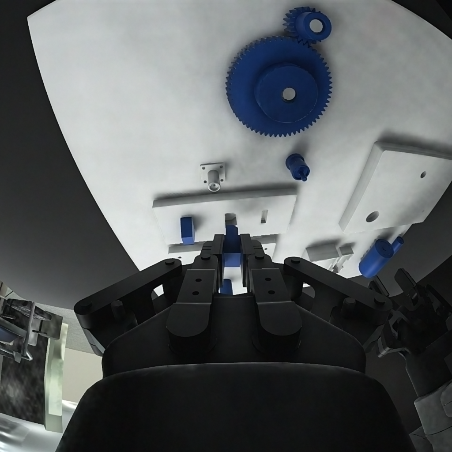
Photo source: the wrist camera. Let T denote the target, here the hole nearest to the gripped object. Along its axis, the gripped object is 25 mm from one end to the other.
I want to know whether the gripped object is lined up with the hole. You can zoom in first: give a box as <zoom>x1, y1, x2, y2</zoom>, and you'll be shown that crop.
<zoom>180, 180, 280, 280</zoom>
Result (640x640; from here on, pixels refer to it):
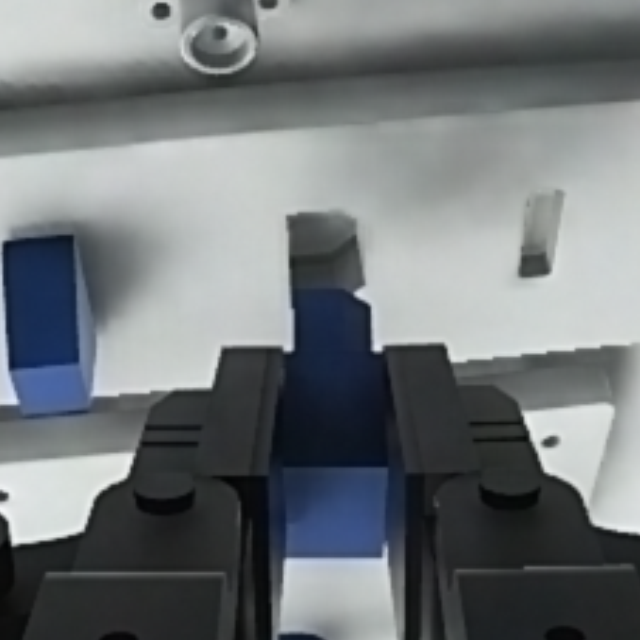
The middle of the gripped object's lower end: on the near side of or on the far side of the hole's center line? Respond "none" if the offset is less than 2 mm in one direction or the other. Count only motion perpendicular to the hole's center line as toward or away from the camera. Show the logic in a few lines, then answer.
Leading end at (331,333), hole at (327,260)
Gap along the axis ≈ 16.2 mm
Pushed straight in, it lands at (316,235)
Its miss has a component of 26.4 px to the near side
Scale that way ≈ 5.06 px/mm
Offset = 26.4 / 5.06 = 5.2 mm
Answer: Near side
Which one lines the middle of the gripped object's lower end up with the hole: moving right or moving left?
Right
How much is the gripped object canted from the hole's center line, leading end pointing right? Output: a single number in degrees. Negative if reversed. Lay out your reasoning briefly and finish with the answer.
Leading end at (331,333)
20 mm back along its center line: (333,474)
If it were straight, that would be at (352,471)
The difference has a component of 18.7 px left
At about 8.81 px/mm, that's 18.7 / 8.81 = 2.1 mm
Its rear end leans asin(2.1 / 20) = 6° that way, so its leading end points right
Answer: 6
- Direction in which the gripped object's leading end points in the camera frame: [0.00, -0.79, 0.62]
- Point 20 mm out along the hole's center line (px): (346,382)
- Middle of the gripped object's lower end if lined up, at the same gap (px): (343,357)
